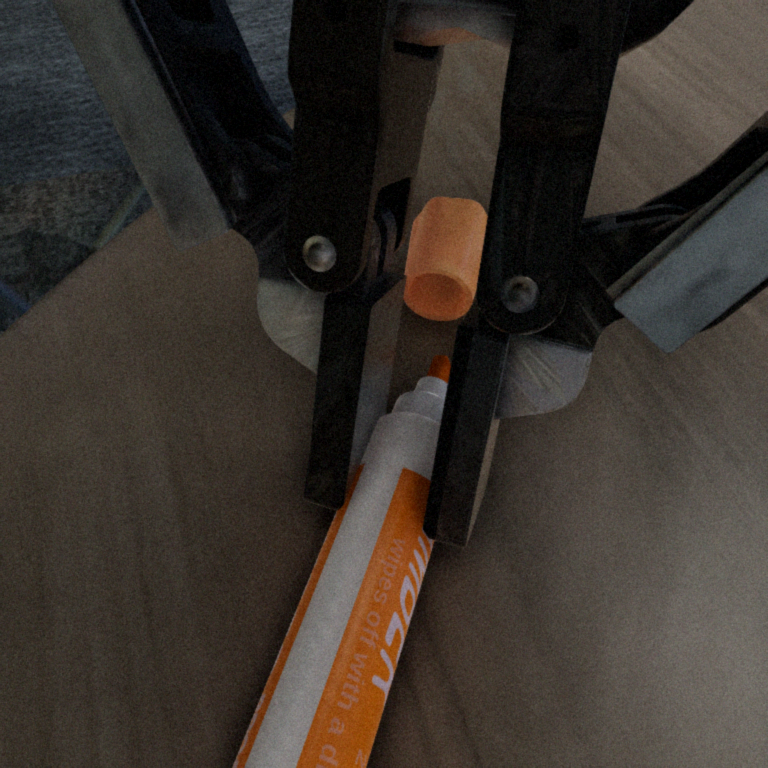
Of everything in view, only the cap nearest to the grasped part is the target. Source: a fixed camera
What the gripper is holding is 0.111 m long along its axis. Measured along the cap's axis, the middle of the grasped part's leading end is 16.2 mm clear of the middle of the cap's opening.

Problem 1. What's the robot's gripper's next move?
Swing the grasped part's tail end 5 degrees to the right, pivoting on its leading end. Shift the grasped part 4.8 mm to the left. Then push it straight in.
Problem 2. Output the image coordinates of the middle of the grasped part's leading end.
[443, 361]
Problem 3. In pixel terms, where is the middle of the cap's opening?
[436, 296]
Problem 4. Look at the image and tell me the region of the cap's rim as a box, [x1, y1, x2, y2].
[407, 274, 465, 317]
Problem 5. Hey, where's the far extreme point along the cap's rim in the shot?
[431, 315]
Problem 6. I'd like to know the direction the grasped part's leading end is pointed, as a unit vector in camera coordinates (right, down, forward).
[0.31, -0.76, 0.58]
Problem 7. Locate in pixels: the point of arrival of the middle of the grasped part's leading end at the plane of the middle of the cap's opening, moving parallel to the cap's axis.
[456, 305]
